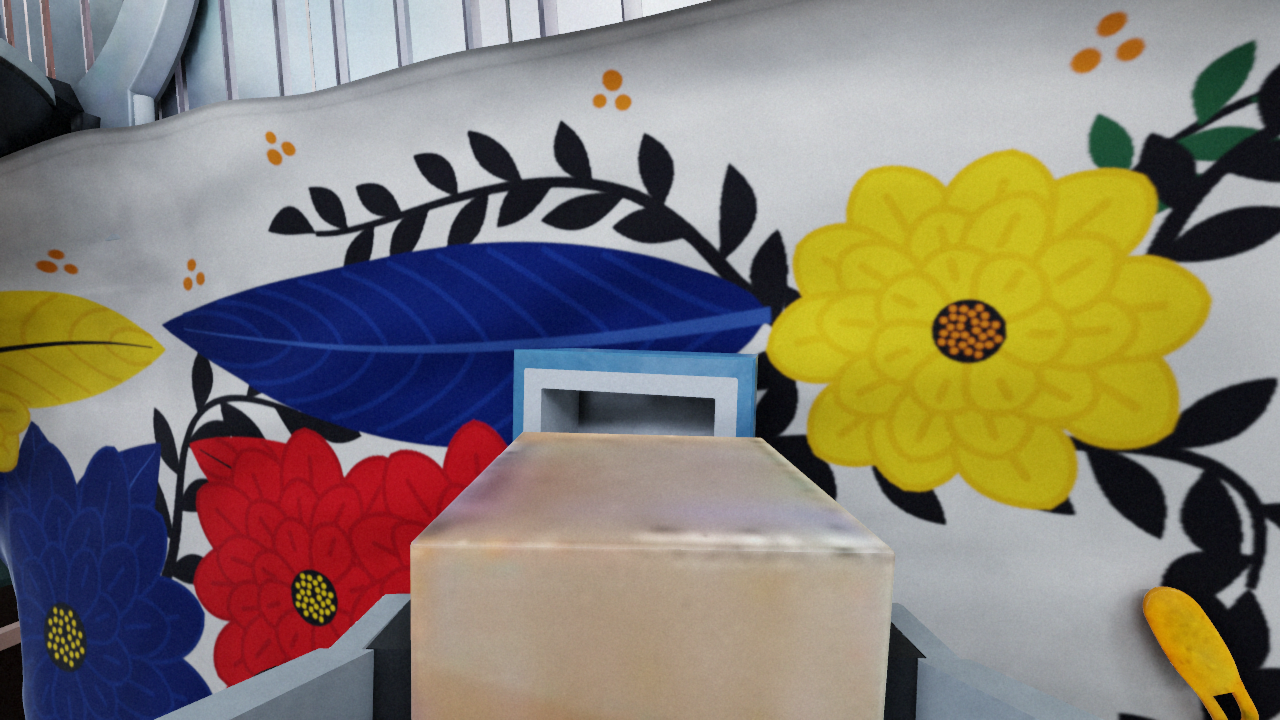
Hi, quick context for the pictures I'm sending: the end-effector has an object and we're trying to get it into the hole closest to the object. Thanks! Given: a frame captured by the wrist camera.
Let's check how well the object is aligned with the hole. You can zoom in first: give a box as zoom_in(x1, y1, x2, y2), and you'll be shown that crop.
zoom_in(330, 130, 920, 720)
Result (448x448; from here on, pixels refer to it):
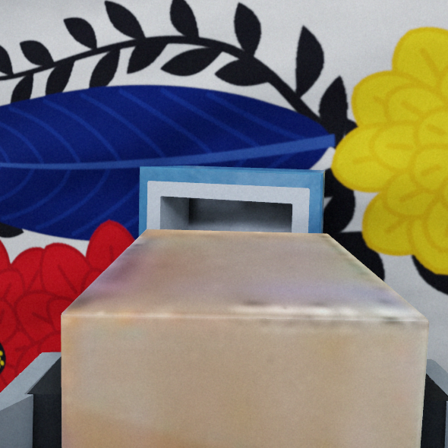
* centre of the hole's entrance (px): (221, 267)
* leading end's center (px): (234, 319)
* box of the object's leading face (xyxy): [143, 228, 328, 405]
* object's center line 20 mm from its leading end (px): (236, 355)
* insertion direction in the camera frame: [0.26, -0.03, 0.96]
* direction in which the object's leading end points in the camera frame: [-0.02, -0.07, 1.00]
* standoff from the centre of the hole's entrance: 35 mm
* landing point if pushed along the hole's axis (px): (256, 283)
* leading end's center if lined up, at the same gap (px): (190, 298)
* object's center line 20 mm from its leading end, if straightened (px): (215, 351)
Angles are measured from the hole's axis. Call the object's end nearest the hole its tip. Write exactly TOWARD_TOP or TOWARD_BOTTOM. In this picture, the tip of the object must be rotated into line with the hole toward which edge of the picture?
TOWARD_BOTTOM
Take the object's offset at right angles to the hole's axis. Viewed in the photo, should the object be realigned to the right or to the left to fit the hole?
Left
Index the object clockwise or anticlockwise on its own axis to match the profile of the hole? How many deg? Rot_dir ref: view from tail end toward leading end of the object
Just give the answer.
0°
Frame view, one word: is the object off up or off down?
down
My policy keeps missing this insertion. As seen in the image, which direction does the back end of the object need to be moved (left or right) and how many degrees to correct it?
Left, 16 degrees
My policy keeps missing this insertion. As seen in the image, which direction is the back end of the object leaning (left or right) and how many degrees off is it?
Right, 16 degrees
